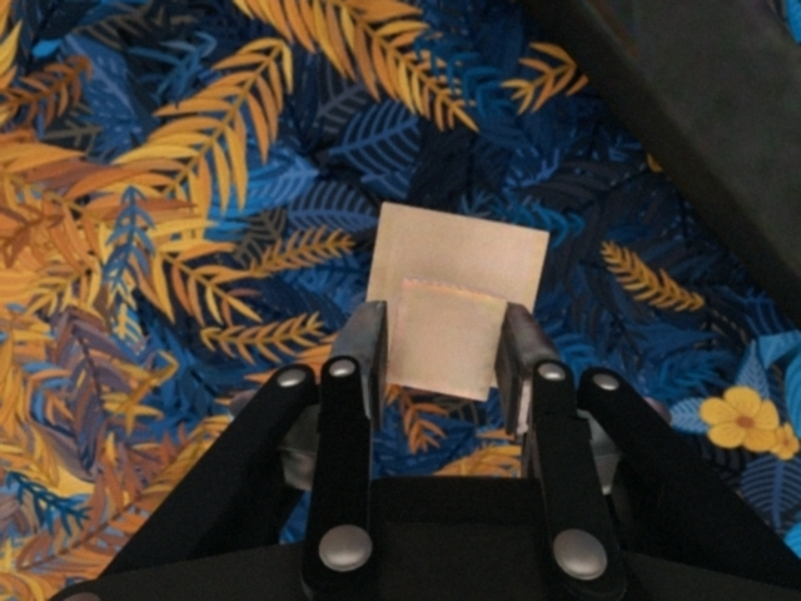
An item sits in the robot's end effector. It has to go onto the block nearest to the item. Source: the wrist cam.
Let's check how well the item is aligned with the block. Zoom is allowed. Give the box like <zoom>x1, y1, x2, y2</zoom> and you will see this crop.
<zoom>280, 160, 650, 530</zoom>
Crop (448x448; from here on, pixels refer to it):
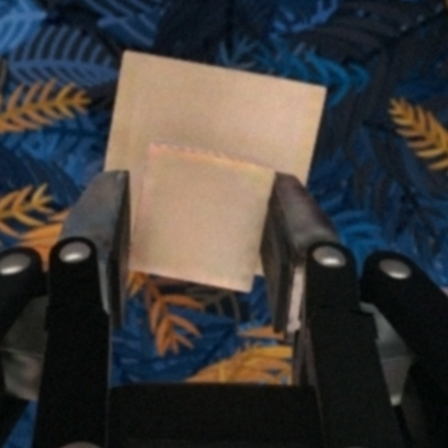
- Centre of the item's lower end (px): (197, 199)
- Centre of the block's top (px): (207, 169)
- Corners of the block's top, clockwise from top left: (123, 50), (328, 87), (285, 280), (90, 249)
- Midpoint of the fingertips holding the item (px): (194, 198)
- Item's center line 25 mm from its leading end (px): (199, 215)
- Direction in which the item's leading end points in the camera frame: [0.06, -0.11, 0.99]
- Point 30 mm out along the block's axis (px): (220, 191)
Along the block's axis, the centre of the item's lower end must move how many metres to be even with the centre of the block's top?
Hard to tell when looking along the axis: roughly 0.0070 to 0.0280 m. A side view would settle it.
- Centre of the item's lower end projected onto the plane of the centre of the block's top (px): (192, 188)
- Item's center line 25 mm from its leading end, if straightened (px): (208, 223)
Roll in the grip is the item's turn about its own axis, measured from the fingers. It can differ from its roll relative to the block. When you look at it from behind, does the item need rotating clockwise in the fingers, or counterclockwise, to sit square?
counterclockwise
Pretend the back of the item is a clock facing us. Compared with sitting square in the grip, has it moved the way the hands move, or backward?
It has moved the way the hands move, 10°.
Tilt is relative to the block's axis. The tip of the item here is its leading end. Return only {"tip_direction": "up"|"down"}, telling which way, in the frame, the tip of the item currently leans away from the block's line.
{"tip_direction": "down"}
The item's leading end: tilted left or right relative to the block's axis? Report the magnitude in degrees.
Right, 5°
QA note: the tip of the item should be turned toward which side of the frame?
Left
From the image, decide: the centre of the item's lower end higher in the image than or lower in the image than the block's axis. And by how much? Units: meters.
Lower, 0.0058 m
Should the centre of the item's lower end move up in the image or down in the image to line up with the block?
Up
